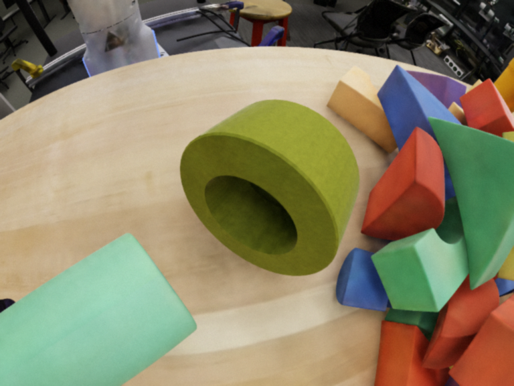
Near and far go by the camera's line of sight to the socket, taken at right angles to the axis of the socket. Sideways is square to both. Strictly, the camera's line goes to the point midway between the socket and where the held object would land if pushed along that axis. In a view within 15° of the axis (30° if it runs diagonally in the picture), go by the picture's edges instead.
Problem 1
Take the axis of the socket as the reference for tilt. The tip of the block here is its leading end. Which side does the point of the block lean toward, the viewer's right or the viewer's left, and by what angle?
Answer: The viewer's right, 12°
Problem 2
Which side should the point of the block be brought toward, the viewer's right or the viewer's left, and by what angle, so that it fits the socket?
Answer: The viewer's left, 12°
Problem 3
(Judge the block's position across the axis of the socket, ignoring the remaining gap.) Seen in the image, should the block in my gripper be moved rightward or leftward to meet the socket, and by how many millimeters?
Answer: Rightward, 8.2 mm
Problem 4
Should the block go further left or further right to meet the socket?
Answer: right
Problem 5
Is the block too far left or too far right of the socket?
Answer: left
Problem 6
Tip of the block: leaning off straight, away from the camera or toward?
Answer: Away
